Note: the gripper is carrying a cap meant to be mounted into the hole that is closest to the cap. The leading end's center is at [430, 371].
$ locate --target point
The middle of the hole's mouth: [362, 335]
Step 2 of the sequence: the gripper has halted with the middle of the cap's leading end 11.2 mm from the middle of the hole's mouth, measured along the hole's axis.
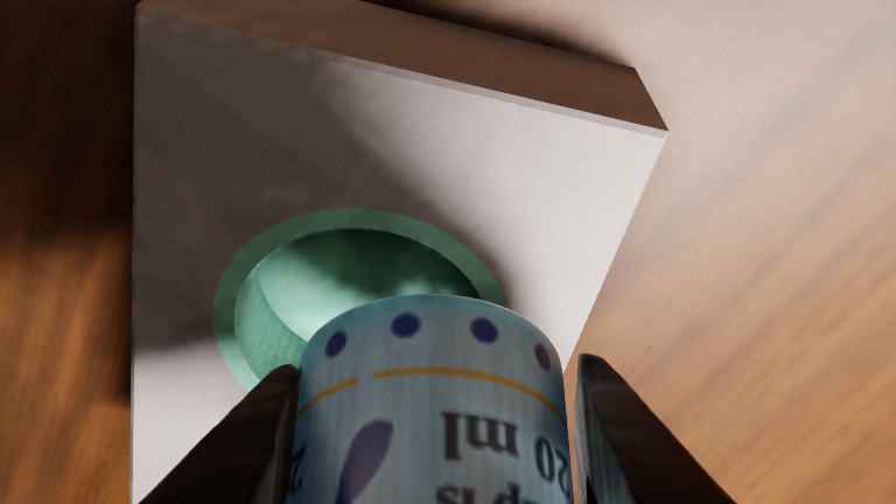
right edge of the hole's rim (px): [487, 348]
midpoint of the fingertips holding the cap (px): [433, 402]
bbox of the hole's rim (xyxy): [234, 228, 489, 425]
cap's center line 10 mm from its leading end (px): [429, 439]
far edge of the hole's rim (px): [355, 424]
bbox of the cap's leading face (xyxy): [299, 287, 560, 436]
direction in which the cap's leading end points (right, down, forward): [-0.01, -0.73, 0.68]
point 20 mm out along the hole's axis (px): [345, 440]
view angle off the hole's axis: 40.7°
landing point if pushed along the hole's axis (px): [432, 317]
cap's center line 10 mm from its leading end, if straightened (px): [427, 428]
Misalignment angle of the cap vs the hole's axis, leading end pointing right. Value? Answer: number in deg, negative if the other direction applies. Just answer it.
-2.8
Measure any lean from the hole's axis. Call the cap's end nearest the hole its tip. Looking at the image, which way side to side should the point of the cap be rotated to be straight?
Right
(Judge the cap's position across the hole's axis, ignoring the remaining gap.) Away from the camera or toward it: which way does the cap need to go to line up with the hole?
away
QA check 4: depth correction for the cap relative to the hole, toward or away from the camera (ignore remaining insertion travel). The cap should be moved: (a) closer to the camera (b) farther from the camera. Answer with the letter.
b
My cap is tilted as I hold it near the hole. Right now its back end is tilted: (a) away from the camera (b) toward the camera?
a
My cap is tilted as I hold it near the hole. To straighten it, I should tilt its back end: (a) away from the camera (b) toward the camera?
b
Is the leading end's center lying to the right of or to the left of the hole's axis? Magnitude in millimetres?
9.8 mm right
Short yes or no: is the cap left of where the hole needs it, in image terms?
No
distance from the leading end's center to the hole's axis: 10.9 mm
